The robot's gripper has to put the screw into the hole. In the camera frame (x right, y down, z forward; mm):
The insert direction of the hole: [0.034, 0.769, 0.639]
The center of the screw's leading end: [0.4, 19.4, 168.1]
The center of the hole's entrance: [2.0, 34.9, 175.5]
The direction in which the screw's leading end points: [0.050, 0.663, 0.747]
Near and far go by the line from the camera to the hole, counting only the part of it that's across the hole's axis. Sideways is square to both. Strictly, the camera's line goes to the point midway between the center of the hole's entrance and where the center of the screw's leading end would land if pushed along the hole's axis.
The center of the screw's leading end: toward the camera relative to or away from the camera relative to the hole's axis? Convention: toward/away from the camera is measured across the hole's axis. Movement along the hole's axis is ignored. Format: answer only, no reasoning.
away
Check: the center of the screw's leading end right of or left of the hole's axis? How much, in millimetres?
left, 0.8 mm
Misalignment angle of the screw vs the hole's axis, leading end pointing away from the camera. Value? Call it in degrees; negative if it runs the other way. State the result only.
9
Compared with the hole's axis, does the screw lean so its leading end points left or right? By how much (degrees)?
right, 1°
